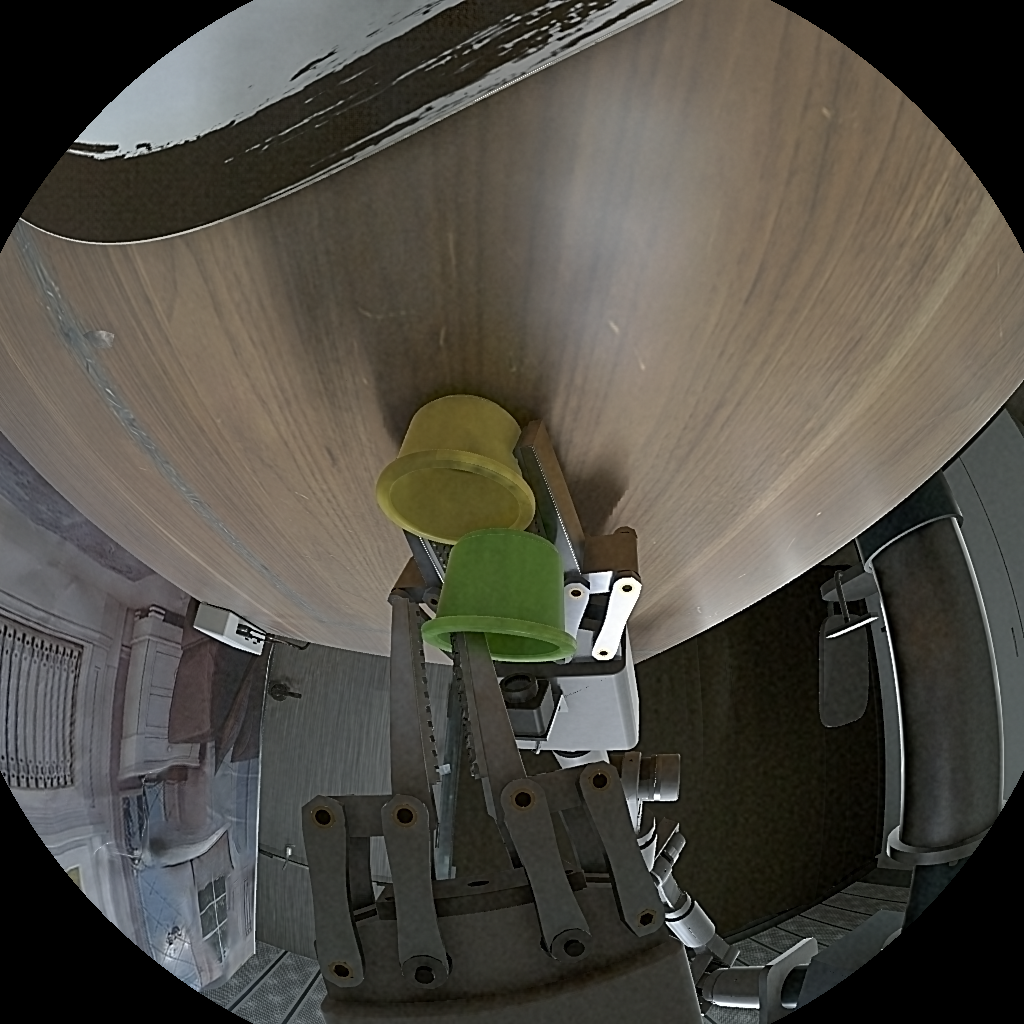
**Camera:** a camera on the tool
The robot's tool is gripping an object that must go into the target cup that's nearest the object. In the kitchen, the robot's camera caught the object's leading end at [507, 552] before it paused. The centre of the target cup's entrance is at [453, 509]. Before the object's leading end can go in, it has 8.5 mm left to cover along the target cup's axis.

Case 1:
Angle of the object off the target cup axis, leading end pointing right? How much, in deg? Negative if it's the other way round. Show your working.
Leading end at [507, 552]
30 mm back along its center line: [499, 635]
If it were straight, that would be at [501, 635]
The difference has a component of 2.4 px left
At about 3.08 px/mm, that's 2.4 / 3.08 = 0.8 mm
Its tail end leans asin(0.8 / 30) = 2° that way, so its leading end points right
=> +2
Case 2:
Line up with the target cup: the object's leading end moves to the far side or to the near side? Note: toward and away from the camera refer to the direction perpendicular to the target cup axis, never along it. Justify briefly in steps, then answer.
Leading end at [507, 552], target cup at [453, 509]
Gap along the axis ≈ 8.5 mm
Pushed straight in, it lands at [508, 531]
Its miss has a component of 15.5 px to the far side
Scale that way ≈ 1.41 px/mm
Offset = 15.5 / 1.41 = 11.0 mm
=> near side
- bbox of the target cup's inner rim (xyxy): [389, 469, 520, 540]
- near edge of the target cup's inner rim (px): [453, 469]
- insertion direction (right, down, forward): [0.06, -0.85, 0.52]
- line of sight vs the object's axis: 65°
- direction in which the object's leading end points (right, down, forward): [0.09, -0.85, 0.52]
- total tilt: 1°
